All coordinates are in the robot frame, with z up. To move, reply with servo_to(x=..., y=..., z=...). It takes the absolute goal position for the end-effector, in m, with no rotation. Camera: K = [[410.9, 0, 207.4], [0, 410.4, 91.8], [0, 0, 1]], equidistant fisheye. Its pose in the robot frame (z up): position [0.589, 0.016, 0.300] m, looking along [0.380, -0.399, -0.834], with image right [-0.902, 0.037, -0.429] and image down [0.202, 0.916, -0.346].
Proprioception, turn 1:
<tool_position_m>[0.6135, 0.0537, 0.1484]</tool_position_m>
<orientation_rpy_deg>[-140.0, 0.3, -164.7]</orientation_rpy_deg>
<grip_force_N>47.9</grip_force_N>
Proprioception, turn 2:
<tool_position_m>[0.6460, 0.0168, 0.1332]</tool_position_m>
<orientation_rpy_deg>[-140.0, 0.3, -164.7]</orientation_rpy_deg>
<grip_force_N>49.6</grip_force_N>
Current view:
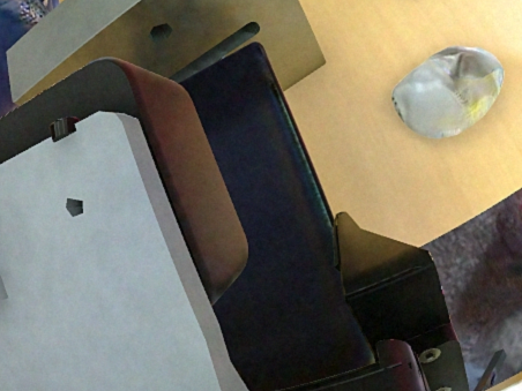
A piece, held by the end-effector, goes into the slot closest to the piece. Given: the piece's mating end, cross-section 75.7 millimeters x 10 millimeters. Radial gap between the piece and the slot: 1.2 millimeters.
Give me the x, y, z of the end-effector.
[0.6460, 0.0168, 0.1332]

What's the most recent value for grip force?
49.6 N
